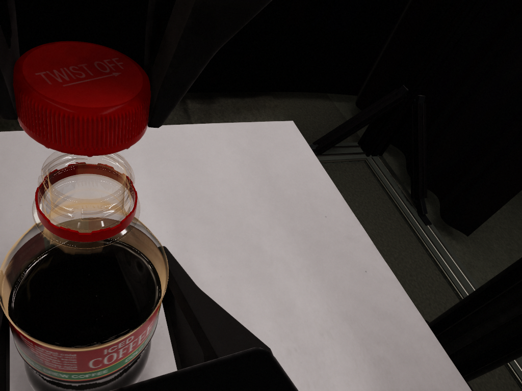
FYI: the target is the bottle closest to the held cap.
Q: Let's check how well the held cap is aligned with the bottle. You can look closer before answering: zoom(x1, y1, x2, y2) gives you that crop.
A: zoom(0, 0, 270, 270)
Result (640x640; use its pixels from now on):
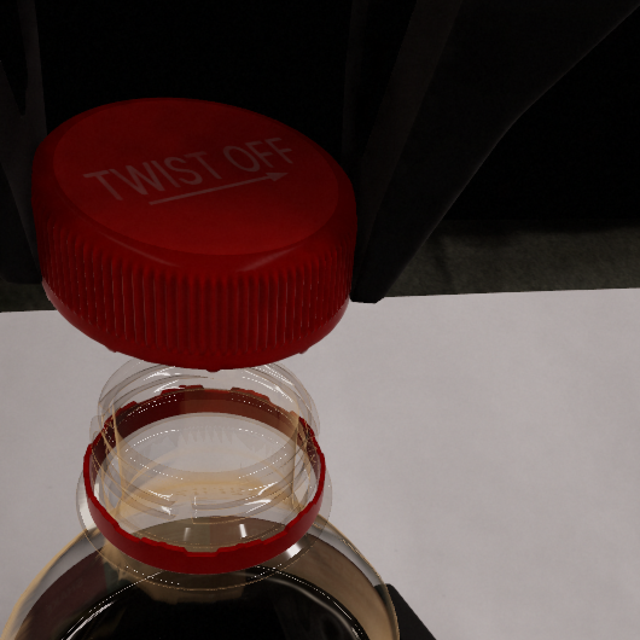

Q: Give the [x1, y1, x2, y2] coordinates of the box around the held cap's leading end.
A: [40, 190, 349, 374]

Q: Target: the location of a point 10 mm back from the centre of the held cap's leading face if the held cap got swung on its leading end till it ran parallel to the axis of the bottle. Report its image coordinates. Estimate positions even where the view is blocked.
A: (203, 194)

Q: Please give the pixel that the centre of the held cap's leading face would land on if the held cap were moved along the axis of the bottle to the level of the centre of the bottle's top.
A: (207, 431)

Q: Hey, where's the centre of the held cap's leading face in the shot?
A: (204, 274)

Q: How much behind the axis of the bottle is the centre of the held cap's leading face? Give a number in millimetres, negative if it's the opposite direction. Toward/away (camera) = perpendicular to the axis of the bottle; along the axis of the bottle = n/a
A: -4.4

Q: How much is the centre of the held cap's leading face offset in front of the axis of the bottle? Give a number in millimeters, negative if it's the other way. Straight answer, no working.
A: 4.4

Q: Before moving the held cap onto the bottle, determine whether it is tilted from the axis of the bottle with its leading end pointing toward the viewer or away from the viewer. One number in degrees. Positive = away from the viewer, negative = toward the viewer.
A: 0

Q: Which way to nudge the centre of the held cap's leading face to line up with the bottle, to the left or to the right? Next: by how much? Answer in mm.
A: Right, 0.2 mm

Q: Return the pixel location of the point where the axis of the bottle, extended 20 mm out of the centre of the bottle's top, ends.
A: (206, 282)

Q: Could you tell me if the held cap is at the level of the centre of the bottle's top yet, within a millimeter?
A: No

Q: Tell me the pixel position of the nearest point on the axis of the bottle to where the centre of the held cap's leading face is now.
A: (206, 248)

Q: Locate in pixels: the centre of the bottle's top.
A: (209, 405)

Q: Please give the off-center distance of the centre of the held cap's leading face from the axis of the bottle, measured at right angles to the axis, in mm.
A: 4.4 mm
